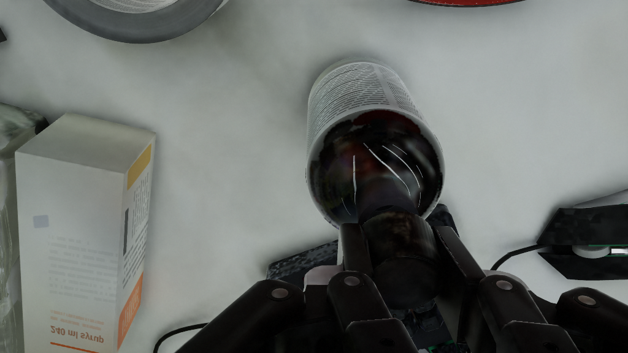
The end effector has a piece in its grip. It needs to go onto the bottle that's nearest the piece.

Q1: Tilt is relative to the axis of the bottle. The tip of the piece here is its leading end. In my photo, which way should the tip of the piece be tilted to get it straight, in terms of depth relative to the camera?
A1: Away from the camera
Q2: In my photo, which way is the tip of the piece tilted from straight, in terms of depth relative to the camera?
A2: Toward the camera
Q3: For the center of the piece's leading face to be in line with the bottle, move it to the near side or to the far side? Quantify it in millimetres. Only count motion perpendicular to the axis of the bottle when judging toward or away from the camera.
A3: 2.6 mm to the near side
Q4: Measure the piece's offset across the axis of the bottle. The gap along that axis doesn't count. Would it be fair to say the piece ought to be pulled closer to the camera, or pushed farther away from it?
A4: pulled
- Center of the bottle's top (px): (389, 225)
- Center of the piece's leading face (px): (393, 239)
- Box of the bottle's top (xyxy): [357, 198, 420, 250]
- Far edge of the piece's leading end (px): (400, 265)
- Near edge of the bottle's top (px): (382, 199)
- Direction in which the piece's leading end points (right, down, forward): [-0.01, -0.59, 0.80]
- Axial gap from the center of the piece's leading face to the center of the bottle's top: 5.5 mm
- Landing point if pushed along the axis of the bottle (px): (391, 230)
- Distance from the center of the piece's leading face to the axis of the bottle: 2.6 mm
